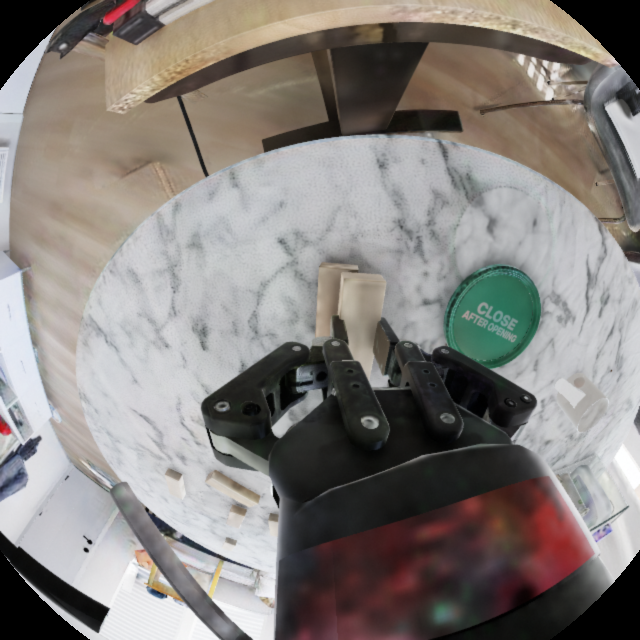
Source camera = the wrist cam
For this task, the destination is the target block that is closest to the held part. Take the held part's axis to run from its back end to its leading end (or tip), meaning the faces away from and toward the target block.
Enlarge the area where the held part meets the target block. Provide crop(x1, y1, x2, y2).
crop(260, 240, 450, 430)
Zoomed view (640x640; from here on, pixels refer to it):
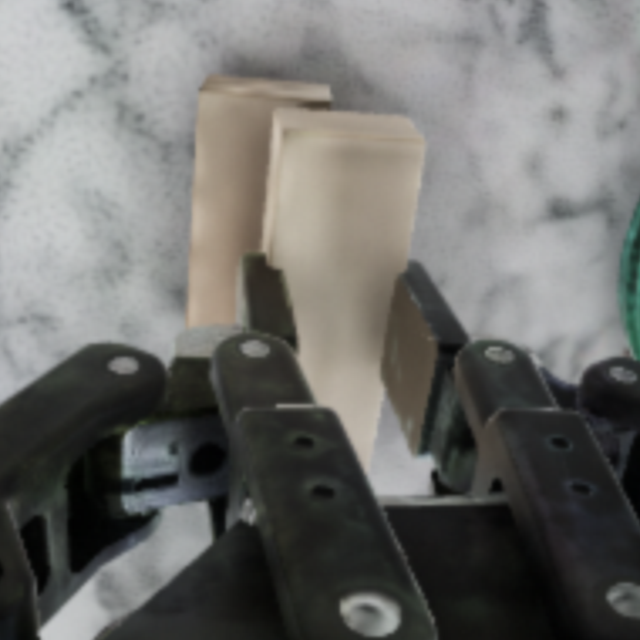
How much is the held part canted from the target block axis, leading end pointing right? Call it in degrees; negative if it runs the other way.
-7
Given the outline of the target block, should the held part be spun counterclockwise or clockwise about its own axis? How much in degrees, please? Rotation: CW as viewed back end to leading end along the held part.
0 degrees
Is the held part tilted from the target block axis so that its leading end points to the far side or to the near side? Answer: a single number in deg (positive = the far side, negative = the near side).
-2
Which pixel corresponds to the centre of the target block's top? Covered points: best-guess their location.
[250, 279]
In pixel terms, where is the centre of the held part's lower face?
[319, 295]
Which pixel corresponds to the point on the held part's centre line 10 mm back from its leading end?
[326, 319]
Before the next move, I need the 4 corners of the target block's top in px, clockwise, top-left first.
[196, 87], [334, 99], [295, 441], [178, 430]
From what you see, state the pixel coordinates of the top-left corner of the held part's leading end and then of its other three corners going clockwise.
[273, 106], [408, 115], [354, 449], [241, 446]
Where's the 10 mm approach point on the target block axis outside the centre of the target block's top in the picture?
[247, 301]
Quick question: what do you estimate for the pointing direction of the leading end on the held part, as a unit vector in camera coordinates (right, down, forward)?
[-0.02, -0.44, 0.90]
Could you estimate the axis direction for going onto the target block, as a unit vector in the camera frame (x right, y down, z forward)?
[0.11, -0.41, 0.91]
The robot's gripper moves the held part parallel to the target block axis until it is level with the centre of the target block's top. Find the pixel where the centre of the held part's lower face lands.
[319, 289]
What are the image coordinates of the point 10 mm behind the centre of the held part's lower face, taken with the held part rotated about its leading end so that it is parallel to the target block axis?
[319, 318]
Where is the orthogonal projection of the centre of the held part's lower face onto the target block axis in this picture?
[249, 284]
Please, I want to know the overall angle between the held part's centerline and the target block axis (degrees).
8
